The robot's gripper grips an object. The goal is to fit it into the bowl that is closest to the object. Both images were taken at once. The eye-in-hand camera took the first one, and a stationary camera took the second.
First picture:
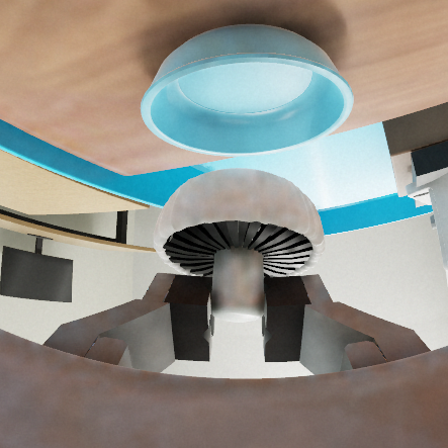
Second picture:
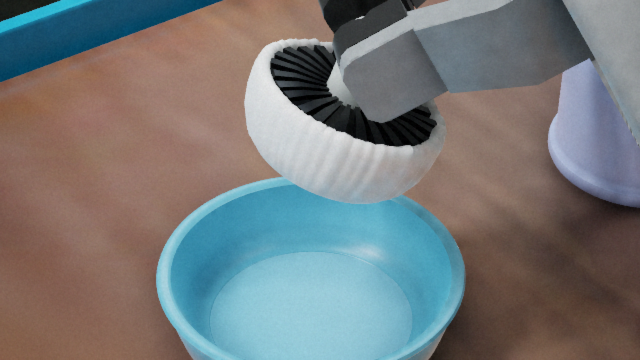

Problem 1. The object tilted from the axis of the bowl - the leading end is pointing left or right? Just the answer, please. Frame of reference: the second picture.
left

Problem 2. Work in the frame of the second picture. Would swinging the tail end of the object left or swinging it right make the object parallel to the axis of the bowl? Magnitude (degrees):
left, 21 deg

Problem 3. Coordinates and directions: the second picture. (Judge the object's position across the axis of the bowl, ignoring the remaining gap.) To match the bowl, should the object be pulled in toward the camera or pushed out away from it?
Pulled in

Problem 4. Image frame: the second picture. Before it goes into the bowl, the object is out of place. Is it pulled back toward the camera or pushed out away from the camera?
Pushed out

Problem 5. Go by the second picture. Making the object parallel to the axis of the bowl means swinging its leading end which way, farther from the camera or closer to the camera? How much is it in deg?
farther, 7 deg

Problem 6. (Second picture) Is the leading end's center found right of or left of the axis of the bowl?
right

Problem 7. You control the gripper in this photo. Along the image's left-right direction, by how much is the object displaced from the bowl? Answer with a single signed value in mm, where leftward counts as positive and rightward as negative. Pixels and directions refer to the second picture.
-3.0 mm
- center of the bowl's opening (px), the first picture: [248, 121]
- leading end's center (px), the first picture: [240, 202]
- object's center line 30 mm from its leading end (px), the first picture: [237, 297]
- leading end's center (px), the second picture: [323, 160]
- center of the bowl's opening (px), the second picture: [310, 268]
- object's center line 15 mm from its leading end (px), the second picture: [347, 106]
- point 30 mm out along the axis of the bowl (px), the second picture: [310, 167]
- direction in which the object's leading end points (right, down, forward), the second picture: [-0.36, 0.80, 0.48]
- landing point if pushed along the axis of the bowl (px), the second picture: [323, 256]
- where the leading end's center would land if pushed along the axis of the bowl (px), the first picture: [236, 116]
